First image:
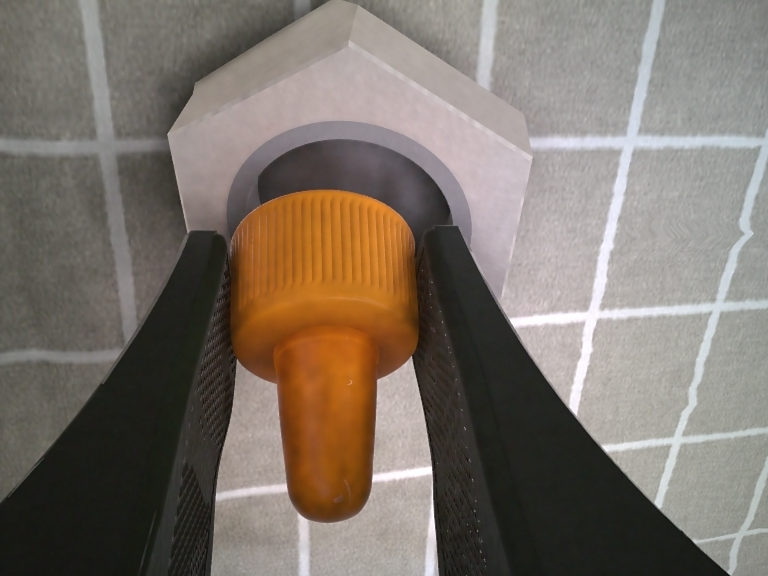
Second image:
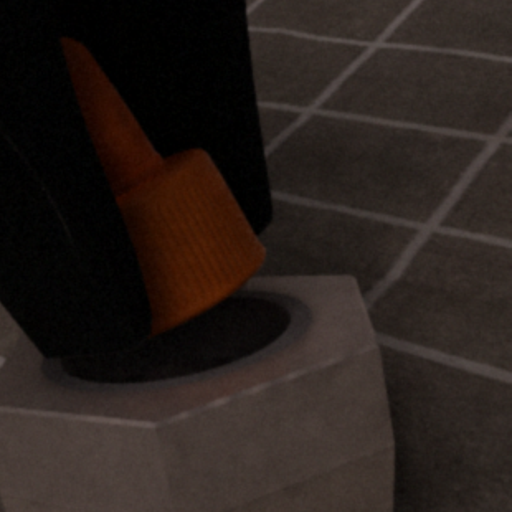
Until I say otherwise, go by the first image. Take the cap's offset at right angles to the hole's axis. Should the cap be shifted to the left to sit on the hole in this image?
No

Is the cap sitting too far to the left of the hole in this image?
Yes

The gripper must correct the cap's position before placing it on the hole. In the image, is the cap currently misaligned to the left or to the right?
To the left

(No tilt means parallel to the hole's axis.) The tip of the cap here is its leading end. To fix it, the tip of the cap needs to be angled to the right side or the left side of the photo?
It needs to be angled to the right side.

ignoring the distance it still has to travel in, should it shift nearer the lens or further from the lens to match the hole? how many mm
nearer the lens, 0.8 mm

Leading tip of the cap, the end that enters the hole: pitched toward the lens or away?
Toward the lens

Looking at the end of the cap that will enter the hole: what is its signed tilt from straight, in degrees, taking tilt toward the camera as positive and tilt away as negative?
11°
